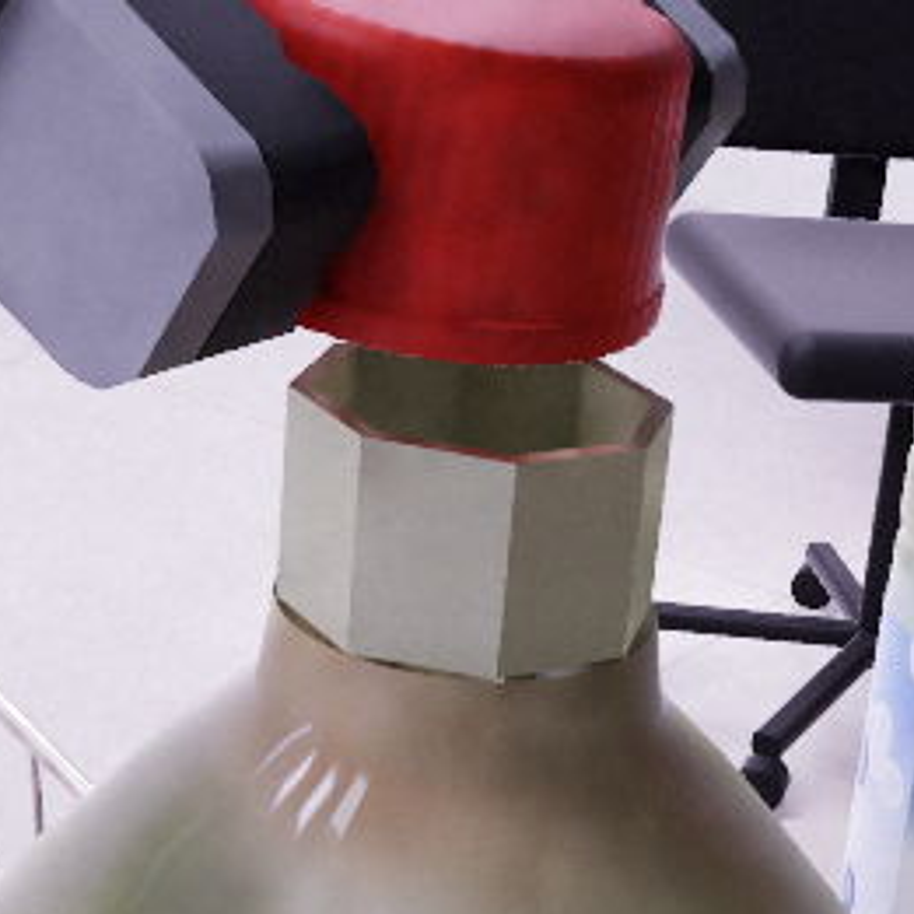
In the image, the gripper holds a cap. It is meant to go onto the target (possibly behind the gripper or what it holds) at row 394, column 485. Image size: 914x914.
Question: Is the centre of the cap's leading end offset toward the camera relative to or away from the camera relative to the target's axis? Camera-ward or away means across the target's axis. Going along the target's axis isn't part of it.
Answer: Away
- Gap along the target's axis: 6 mm
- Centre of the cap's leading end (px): [429, 275]
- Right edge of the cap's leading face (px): [659, 314]
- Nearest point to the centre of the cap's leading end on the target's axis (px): [492, 305]
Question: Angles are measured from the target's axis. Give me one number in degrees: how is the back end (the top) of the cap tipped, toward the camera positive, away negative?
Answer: +3°
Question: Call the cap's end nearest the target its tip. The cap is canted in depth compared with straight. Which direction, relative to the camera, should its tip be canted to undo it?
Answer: Toward the camera
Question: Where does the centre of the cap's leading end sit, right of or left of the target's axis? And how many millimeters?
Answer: Left, 4 mm
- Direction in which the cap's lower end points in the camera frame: [-0.22, 0.87, 0.45]
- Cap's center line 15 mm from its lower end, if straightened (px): [445, 49]
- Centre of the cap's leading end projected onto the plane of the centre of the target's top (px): [423, 362]
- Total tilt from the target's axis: 5 deg
